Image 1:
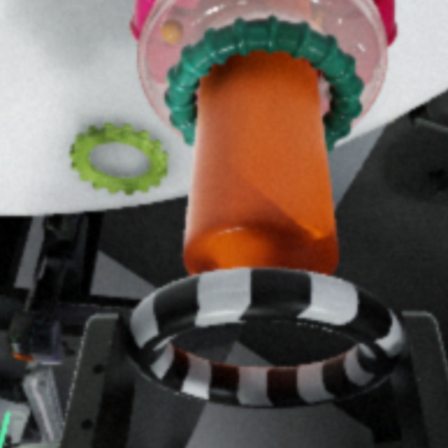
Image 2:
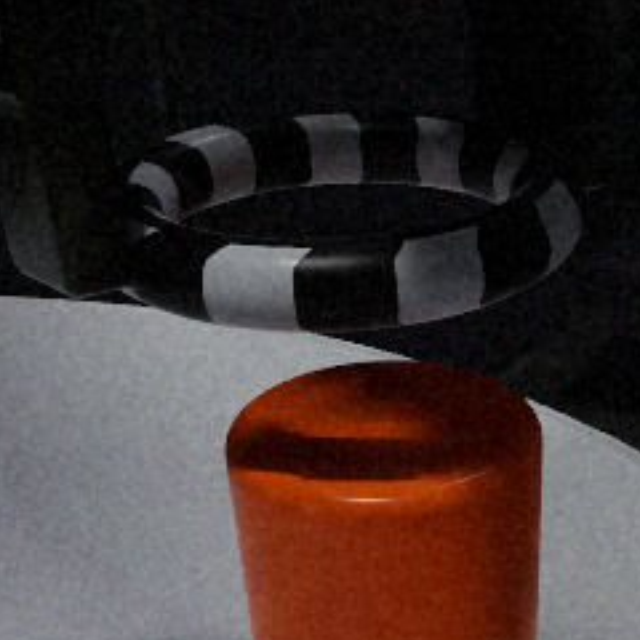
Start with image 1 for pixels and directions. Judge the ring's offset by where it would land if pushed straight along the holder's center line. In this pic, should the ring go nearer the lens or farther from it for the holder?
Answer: Farther

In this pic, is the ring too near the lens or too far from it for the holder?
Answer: Too near
